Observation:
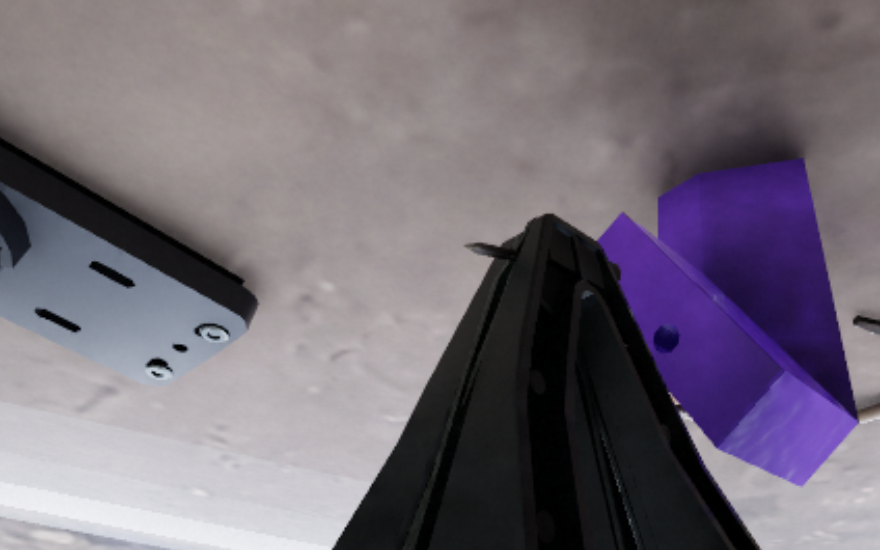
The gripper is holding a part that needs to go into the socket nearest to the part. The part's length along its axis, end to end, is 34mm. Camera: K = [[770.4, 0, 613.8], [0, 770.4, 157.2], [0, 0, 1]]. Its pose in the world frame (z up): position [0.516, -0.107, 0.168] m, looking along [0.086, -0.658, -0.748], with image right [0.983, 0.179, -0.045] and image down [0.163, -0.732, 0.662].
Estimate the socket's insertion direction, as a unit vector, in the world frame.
[0.68, -0.70, -0.23]
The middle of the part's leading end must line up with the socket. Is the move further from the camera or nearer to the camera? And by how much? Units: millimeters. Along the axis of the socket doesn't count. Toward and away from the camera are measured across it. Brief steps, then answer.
Leading end at (610, 274), socket at (666, 338)
Gap along the axis ≈ 30.4 mm
Pushed straight in, it lands at (699, 333)
Its miss has a component of 26.2 px nearer to the camera
Scale that way ≈ 4.38 px/mm
Offset = 26.2 / 4.38 = 6.0 mm
=> Further, 6.0 mm
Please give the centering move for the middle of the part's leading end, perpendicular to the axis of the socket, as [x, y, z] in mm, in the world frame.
[-5.4, -4.8, -1.2]
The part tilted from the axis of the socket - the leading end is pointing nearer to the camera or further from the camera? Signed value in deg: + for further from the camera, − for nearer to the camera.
9
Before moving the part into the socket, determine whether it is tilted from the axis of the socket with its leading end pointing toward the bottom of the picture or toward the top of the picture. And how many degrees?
Up, 12°
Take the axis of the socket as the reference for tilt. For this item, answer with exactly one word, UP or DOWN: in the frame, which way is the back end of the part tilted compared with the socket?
DOWN
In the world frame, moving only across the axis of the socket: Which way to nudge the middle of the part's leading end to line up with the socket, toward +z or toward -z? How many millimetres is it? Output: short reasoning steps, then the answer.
Move toward the bottom of the picture ≈ 4.2 mm, along [-0.40, -0.61, 0.69]
Move further from the camera ≈ 6.0 mm, along [-0.62, -0.37, -0.69]
z: 4.2 × 0.69 + 6.0 × -0.69 = -1.2 mm
=> -z, 1.2 mm
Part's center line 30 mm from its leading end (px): (484, 249)
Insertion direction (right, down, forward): [0.55, 0.47, 0.69]
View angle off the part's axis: 34°
